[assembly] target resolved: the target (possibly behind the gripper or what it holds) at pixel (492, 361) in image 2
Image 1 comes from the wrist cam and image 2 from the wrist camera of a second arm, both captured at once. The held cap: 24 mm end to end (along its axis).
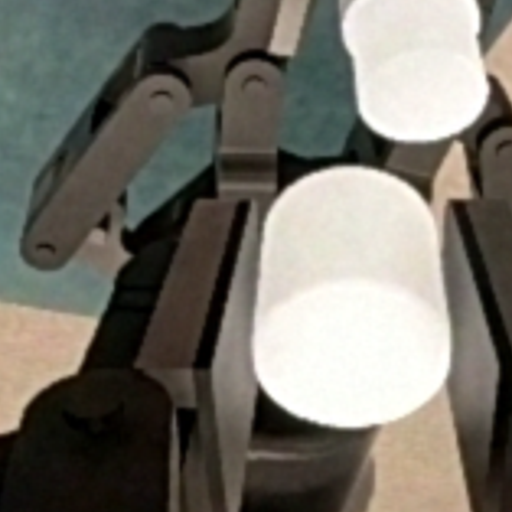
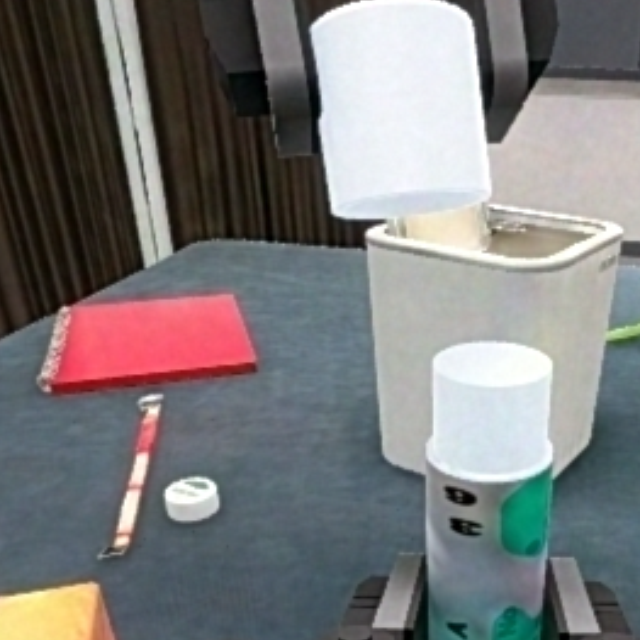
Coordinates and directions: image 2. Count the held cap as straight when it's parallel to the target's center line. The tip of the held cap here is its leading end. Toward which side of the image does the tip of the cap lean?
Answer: Right
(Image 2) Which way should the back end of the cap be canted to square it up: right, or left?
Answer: It should be canted right.
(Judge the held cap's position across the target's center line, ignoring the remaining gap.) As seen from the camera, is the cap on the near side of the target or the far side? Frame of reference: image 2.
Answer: near
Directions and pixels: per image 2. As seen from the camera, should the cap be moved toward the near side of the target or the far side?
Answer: far
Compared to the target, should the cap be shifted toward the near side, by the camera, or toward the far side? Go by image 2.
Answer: Toward the far side, 3.0 mm.
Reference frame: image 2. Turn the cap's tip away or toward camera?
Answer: away
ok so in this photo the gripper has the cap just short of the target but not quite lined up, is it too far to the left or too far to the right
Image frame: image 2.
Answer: too far to the left
